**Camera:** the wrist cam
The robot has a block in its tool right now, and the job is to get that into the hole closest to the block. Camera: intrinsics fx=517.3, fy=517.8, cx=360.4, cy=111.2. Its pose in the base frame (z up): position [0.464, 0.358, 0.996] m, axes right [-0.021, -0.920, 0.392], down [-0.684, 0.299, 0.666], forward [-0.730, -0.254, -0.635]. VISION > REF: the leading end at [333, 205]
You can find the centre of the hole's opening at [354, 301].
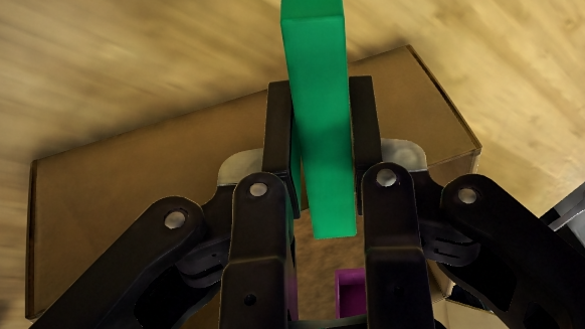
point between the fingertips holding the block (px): [323, 101]
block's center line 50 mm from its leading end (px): [323, 105]
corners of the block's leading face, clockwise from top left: [312, 176], [350, 173], [356, 236], [314, 240]
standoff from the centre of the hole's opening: 82.3 mm
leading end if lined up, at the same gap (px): [348, 208]
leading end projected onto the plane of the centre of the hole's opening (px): [343, 299]
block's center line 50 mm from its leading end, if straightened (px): [323, 111]
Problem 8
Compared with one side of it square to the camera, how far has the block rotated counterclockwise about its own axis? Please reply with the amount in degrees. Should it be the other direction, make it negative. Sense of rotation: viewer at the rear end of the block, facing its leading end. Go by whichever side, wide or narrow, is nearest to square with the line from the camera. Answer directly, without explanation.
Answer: -2
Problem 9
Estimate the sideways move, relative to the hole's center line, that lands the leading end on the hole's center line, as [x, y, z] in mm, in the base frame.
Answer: [0.0, -4.5, 3.3]
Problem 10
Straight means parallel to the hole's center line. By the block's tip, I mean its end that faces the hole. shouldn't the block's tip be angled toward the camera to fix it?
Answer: no
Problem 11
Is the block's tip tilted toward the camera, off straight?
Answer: Yes.
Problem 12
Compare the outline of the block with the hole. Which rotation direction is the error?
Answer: Counterclockwise
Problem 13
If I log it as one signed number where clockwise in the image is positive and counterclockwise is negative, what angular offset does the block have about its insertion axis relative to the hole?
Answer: -2°
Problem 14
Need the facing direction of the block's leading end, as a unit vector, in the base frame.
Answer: [-1.00, 0.02, 0.05]
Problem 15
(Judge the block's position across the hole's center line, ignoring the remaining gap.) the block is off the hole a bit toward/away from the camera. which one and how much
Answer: away, 1.8 mm
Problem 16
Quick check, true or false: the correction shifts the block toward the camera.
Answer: True
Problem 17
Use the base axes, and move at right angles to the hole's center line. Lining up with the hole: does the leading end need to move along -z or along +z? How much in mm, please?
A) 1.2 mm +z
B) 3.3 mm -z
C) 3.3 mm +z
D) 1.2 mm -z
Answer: C
